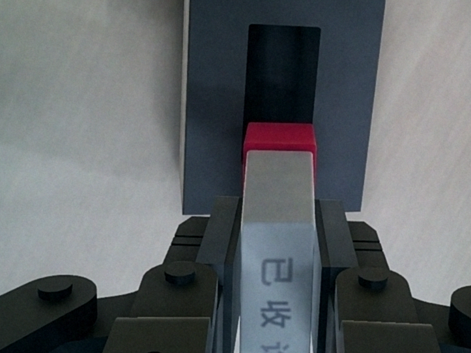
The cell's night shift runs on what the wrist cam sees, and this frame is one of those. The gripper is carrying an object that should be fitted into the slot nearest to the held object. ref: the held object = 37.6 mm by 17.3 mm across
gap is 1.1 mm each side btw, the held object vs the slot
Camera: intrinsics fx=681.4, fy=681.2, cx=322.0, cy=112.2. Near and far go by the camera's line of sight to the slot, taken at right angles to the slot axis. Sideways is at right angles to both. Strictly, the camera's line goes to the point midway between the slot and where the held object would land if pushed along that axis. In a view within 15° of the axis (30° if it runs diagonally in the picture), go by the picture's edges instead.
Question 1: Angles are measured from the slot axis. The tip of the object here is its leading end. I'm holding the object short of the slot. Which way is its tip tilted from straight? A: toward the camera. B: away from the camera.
B
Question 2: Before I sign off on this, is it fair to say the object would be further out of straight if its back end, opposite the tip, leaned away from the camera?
No
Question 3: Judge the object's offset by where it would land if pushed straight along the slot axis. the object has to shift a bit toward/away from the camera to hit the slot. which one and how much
toward, 21 mm
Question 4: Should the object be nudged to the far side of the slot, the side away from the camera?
No
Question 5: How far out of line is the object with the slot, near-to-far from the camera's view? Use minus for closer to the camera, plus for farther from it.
+21 mm
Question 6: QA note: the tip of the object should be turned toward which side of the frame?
Left
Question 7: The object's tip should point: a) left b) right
a
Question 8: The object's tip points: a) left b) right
b
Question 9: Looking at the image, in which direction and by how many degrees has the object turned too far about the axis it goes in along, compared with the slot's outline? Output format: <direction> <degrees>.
counterclockwise 2.4
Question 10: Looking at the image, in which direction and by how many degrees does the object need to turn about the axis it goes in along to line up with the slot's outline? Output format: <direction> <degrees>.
clockwise 2.4
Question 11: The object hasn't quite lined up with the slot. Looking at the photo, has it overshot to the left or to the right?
It has overshot to the left.
